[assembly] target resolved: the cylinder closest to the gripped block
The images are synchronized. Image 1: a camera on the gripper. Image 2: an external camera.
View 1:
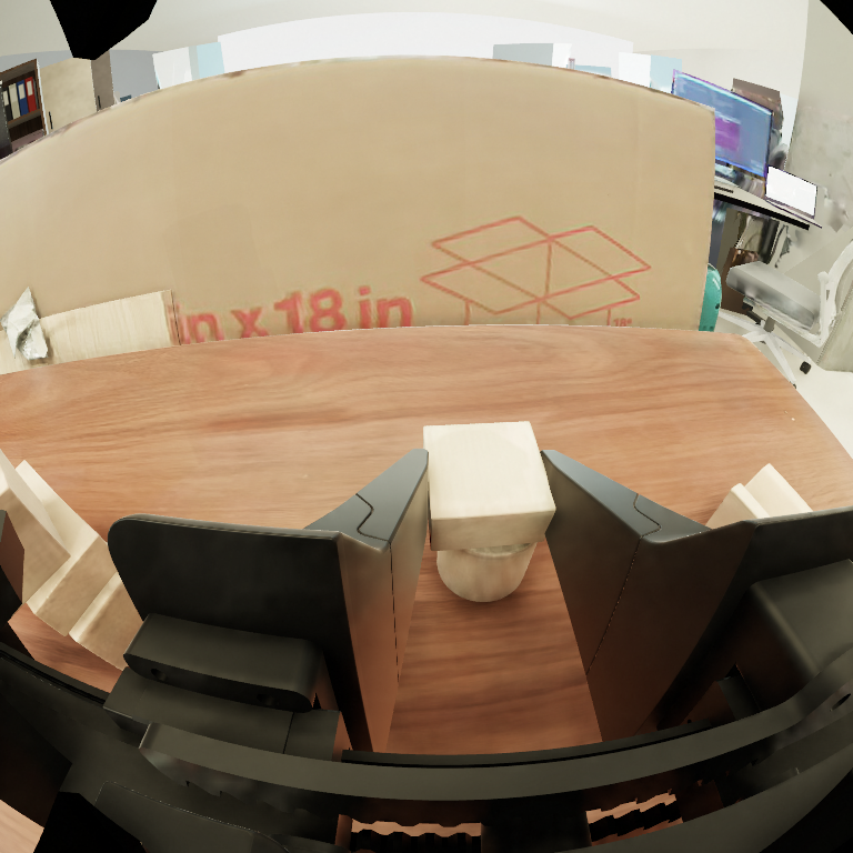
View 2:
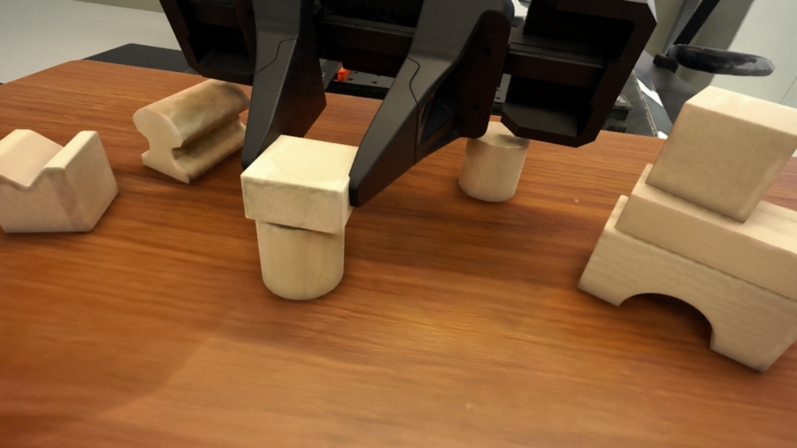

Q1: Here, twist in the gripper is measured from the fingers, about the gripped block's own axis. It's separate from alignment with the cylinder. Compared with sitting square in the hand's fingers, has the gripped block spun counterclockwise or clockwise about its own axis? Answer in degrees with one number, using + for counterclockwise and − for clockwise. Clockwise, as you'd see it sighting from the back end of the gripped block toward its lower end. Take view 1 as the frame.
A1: 5

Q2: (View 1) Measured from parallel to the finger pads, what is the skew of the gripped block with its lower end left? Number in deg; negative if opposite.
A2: 0

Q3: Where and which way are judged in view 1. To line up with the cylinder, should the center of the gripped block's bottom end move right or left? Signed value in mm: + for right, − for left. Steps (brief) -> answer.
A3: Lower end at (480, 500), cylinder at (493, 508)
Gap along the axis ≈ 2.1 mm
Pushed straight on, it lands at (479, 505)
Its miss has a component of 13.6 px left
Scale that way ≈ 3.68 px/mm
Offset = 13.6 / 3.68 = 3.7 mm
Answer: 3.7

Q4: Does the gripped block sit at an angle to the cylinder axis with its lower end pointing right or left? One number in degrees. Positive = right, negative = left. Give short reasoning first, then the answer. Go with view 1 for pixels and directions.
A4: Lower end at (480, 500)
10 mm back along its center line: (484, 477)
If it were straight, that would be at (484, 476)
The difference has a component of 0.1 px left
At about 3.98 px/mm, that's 0.1 / 3.98 = 0.0 mm
Its back end leans asin(0.0 / 10) = 0° that way
Answer: 0
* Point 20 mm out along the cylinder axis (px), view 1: (503, 458)
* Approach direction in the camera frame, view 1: [-0.01, 0.73, 0.68]
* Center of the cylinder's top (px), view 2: (300, 203)
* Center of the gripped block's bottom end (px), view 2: (308, 201)
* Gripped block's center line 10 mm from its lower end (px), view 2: (308, 174)
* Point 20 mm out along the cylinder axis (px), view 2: (297, 147)
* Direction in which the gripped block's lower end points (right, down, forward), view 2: [-0.10, 0.81, 0.57]
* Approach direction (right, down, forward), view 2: [-0.09, 0.80, 0.59]
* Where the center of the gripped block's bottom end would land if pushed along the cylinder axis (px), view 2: (309, 207)
